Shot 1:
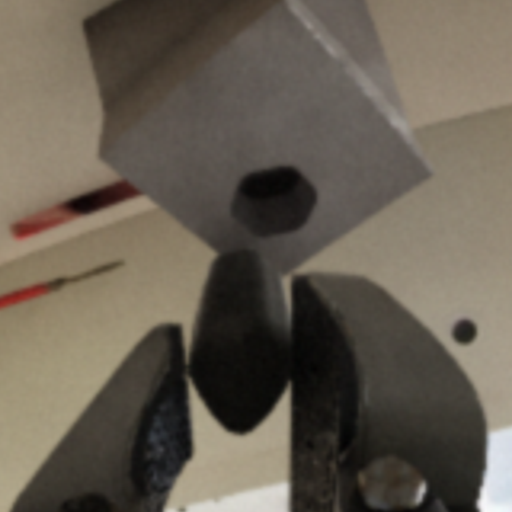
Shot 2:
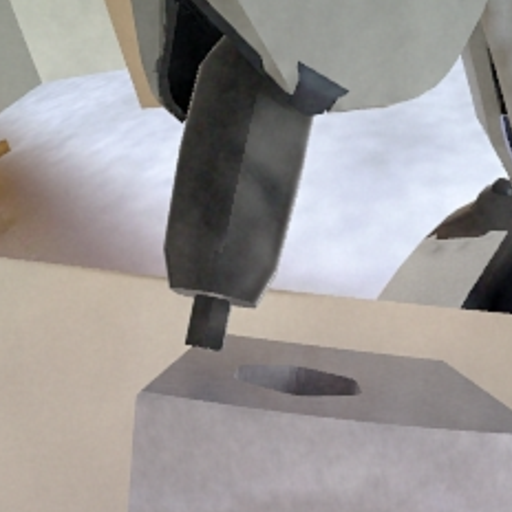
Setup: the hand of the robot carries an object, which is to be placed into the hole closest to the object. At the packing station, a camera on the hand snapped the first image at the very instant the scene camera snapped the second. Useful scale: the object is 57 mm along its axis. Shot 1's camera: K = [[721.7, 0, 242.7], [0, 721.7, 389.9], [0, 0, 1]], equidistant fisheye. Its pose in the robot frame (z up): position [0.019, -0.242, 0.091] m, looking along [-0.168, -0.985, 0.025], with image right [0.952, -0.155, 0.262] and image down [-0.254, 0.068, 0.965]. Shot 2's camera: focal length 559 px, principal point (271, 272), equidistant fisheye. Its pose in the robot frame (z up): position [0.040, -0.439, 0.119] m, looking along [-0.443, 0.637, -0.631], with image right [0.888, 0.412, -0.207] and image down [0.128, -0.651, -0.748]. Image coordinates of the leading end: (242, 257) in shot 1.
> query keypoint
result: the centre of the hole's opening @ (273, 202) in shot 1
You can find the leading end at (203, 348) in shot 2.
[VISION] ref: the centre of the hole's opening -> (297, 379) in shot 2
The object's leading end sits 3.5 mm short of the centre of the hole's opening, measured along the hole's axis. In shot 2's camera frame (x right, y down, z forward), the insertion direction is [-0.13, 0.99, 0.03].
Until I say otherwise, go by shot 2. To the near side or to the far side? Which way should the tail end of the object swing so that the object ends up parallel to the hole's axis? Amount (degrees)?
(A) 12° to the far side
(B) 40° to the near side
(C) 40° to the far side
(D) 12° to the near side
D
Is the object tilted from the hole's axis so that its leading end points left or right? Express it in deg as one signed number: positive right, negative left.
-4
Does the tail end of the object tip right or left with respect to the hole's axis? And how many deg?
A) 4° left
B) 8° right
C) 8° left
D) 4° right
D
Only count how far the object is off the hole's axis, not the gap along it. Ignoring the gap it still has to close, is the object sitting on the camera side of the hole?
Yes
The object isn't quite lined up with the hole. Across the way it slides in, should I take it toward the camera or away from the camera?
away
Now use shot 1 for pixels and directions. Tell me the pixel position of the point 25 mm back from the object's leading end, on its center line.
(241, 318)
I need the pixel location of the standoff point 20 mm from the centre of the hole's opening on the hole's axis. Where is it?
(285, 260)
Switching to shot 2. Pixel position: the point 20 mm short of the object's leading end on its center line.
(232, 209)
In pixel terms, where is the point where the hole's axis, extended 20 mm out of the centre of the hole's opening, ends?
(316, 241)
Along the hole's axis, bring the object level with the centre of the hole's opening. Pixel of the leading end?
(201, 373)
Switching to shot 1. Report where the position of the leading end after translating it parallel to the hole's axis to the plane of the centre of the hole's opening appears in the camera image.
(241, 248)
